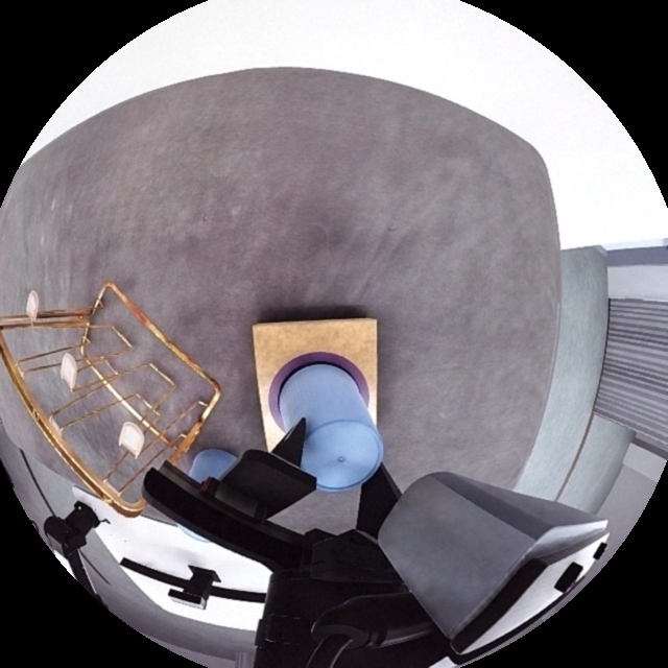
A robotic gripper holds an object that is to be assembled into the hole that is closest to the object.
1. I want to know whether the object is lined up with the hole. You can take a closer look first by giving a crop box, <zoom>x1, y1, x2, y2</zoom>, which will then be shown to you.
<zoom>240, 350, 410, 520</zoom>
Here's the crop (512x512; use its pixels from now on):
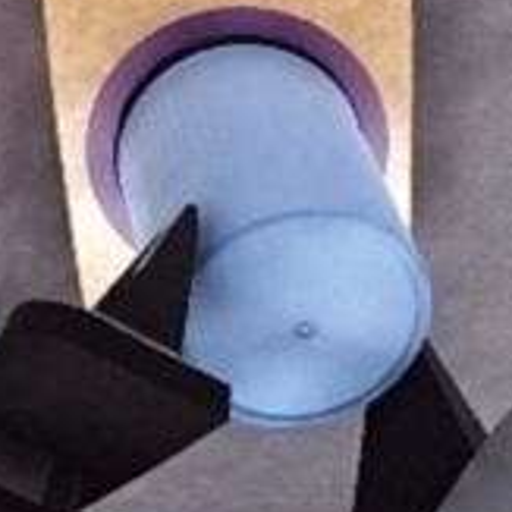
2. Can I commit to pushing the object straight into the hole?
No. Tilt the object's rear end 3° left and 3° away from the camera, pivoting on its leading end. Then slide it straight in.
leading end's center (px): x=242, y=163
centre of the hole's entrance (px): x=239, y=157
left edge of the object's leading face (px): x=121, y=186
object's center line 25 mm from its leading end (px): x=252, y=190
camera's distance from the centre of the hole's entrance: 25.9 cm
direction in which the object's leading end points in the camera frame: [-0.17, -0.06, 0.98]
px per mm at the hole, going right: 2.9
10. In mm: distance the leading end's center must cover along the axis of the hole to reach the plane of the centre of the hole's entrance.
Unclear from this far: roughly 0 to 12 mm. A closer look would help.
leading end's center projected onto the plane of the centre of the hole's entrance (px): x=241, y=159
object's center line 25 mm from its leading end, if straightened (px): x=248, y=194
